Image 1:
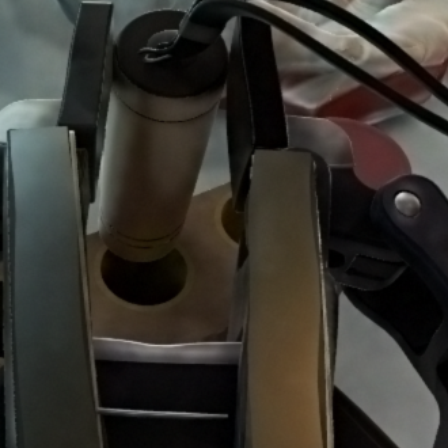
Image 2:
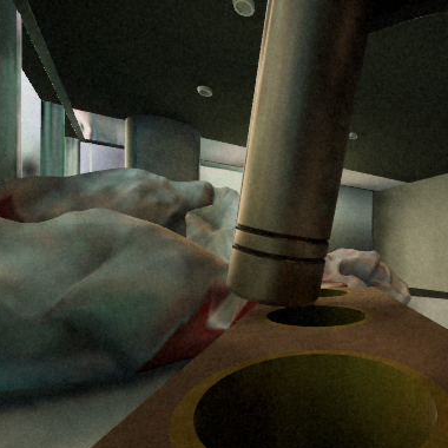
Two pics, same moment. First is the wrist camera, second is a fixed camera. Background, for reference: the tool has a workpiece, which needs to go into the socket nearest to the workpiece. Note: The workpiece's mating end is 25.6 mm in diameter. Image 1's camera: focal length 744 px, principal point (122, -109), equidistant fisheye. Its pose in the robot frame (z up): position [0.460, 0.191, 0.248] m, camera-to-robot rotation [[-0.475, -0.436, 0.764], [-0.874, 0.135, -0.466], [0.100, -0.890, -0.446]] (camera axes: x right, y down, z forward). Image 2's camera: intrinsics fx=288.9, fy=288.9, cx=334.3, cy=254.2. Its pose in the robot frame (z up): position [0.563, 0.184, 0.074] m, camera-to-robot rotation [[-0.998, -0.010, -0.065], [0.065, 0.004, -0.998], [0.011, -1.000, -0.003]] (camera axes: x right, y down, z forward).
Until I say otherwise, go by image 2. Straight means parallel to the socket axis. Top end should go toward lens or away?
away
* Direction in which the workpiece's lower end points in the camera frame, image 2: [-0.19, 0.97, 0.12]
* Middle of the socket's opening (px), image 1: (144, 269)
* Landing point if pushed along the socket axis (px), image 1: (137, 236)
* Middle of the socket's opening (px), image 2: (316, 314)
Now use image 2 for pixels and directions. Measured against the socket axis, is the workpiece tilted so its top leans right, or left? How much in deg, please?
Right, 9°
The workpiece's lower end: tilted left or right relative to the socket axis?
Left
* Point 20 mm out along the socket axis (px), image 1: (152, 230)
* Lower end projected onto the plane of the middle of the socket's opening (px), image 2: (273, 311)
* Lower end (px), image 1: (139, 226)
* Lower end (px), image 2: (273, 291)
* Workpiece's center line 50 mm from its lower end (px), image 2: (304, 108)
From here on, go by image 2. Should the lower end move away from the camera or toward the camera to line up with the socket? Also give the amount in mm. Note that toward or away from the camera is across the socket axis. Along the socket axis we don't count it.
Toward, 5.4 mm
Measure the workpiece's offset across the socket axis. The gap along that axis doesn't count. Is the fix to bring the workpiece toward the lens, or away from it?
Toward the lens, 5.4 mm.
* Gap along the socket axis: 5.4 mm
